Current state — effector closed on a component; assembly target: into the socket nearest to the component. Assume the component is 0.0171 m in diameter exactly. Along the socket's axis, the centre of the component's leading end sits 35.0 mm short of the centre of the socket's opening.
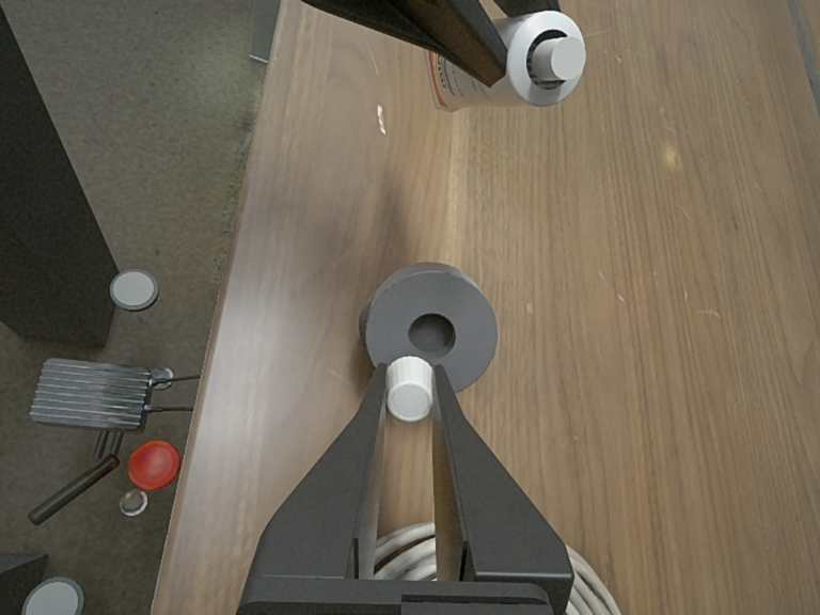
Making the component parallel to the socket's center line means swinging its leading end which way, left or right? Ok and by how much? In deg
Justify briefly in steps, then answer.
Leading end at [409, 378]
10 mm back along its center line: [409, 392]
If it were straight, that would be at [410, 389]
The difference has a component of 0.7 px left
At about 3.07 px/mm, that's 0.7 / 3.07 = 0.2 mm
Its rear end leans asin(0.2 / 10) = 1° that way, so its leading end points right
=> Left, 1°
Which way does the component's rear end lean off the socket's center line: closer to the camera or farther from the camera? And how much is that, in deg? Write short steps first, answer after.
If it were straight, the component would be seen about 21° from end-on
It's seen about 26° from end-on
Its rear end leans 26 - 21 = 5° farther from the camera, so its leading end points closer to the camera
=> Farther, 5°
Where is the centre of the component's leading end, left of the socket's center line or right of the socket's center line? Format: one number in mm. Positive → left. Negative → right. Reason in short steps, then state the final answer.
Leading end at [409, 378], socket at [431, 336]
Gap along the axis ≈ 35.0 mm
Pushed straight in, it lands at [408, 347]
Its miss has a component of 24.3 px left
Scale that way ≈ 2.44 px/mm
Offset = 24.3 / 2.44 = 10.0 mm
=> 10.0
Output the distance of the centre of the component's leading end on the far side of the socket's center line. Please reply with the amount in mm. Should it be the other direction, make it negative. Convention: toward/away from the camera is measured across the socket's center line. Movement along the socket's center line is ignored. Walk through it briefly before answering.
Leading end at [409, 378], socket at [431, 336]
Gap along the axis ≈ 35.0 mm
Pushed straight in, it lands at [408, 347]
Its miss has a component of 8.0 px farther from the camera
Scale that way ≈ 2.34 px/mm
Offset = 8.0 / 2.34 = 3.4 mm
=> 3.4
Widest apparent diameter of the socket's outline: 49 px
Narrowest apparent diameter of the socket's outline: 46 px
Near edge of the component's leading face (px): [406, 355]
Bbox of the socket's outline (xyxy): [407, 313, 455, 359]
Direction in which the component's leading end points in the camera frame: [0.00, -0.31, 0.95]
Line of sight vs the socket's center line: 17°
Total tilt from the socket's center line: 5°
